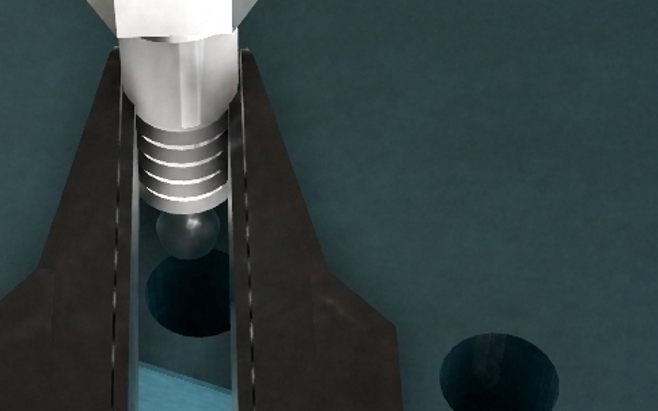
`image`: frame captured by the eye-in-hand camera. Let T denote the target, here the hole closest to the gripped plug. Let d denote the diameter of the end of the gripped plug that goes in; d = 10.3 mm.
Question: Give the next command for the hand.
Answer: Shift the gripped plug 0.7 mm right and 4.8 mm toward the camera. Then slide it straight in.
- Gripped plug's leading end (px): (188, 237)
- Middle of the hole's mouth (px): (200, 291)
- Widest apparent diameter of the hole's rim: 111 px
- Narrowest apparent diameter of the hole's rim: 89 px
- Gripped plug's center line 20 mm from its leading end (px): (181, 100)
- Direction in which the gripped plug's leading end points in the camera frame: [0.07, 0.63, 0.77]
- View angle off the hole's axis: 36°
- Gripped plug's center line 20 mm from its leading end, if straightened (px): (178, 102)
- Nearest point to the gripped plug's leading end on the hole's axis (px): (199, 275)
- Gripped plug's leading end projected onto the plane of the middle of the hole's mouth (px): (190, 254)
